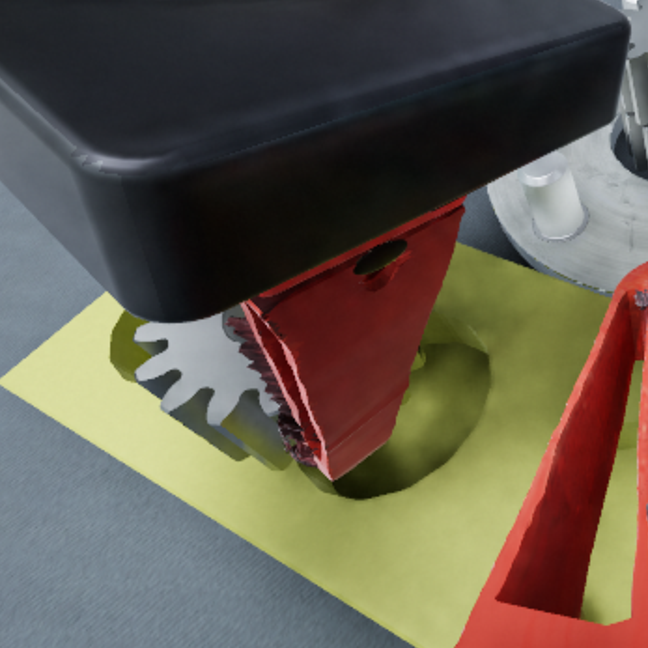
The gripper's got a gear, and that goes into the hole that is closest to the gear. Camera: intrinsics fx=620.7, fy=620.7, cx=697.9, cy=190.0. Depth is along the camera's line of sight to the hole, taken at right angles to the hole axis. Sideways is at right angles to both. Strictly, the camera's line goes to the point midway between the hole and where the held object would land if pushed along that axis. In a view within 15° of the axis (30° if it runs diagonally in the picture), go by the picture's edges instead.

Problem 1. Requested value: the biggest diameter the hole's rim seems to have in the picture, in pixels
222
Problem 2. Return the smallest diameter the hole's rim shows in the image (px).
155
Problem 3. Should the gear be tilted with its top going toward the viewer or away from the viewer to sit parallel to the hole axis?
Away
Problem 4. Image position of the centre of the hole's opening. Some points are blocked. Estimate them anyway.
(394, 396)
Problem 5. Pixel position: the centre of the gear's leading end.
(321, 367)
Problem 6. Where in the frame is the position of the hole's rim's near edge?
(456, 452)
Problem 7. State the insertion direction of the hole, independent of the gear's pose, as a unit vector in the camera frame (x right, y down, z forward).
[0.06, 0.66, 0.75]
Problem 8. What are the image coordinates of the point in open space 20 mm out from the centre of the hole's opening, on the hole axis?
(352, 354)
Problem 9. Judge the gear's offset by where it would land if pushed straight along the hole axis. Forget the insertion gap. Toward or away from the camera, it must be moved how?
Toward the camera
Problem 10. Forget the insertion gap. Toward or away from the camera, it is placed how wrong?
Too far away from the camera
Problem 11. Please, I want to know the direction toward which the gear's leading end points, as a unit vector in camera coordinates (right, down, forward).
[-0.10, 0.65, 0.76]
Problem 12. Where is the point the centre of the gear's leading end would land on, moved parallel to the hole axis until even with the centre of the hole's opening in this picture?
(345, 389)
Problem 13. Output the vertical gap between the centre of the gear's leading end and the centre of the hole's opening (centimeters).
1.1
